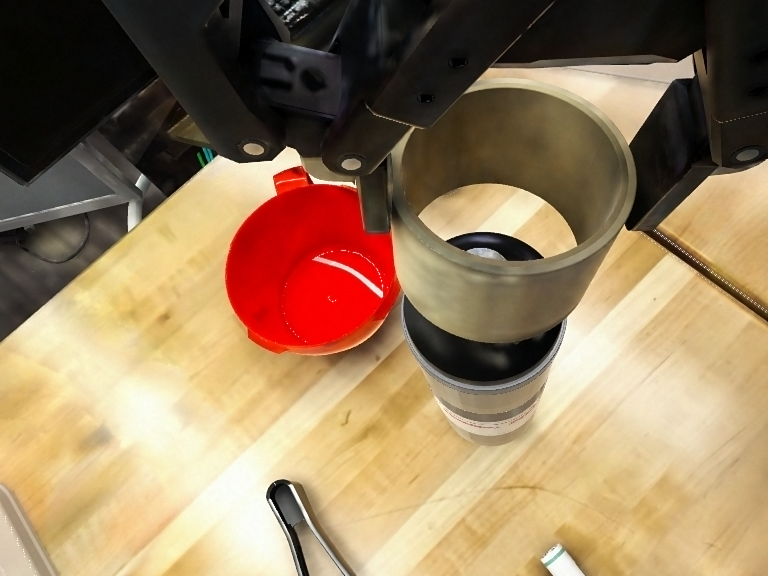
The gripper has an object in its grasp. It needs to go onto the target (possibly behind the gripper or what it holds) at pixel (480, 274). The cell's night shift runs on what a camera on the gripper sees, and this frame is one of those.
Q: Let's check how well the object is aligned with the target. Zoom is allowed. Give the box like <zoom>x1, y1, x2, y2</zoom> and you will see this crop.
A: <zoom>340, 170, 660, 490</zoom>
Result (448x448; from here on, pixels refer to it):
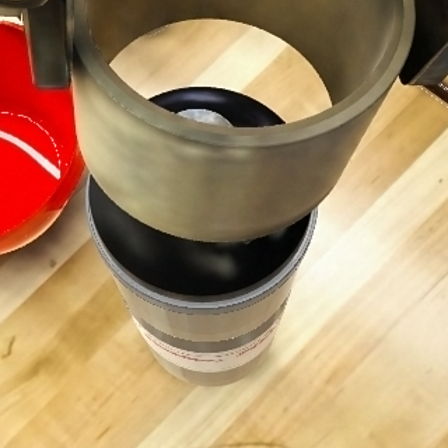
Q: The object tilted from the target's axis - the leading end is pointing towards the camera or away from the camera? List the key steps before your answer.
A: If it were straight, the object would be seen about 24° from end-on
It's seen about 30° from end-on
Its tail end leans 30 - 24 = 6° away from the camera, so its leading end points towards the camera
Final answer: Towards
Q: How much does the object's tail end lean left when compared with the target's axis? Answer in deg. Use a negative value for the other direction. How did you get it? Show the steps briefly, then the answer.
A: Leading end at (211, 116)
30 mm back along its center line: (225, 43)
If it were straight, that would be at (210, 55)
The difference has a component of 15.4 px right
At about 5.01 px/mm, that's 15.4 / 5.01 = 3.1 mm
Its tail end leans asin(3.1 / 30) = 6° that way, so its leading end points left
Final answer: -6
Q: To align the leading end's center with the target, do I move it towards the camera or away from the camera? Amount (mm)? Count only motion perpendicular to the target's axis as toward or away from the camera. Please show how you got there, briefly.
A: Leading end at (211, 116), target at (196, 146)
Gap along the axis ≈ 27.2 mm
Pushed straight on, it lands at (211, 158)
Its miss has a component of 11.9 px towards the camera
Scale that way ≈ 3.46 px/mm
Offset = 11.9 / 3.46 = 3.4 mm
Final answer: Away, 3.4 mm
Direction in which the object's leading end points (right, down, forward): [0.07, 0.44, 0.89]
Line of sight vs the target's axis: 22°
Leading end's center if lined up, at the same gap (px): (193, 104)
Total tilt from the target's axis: 8°
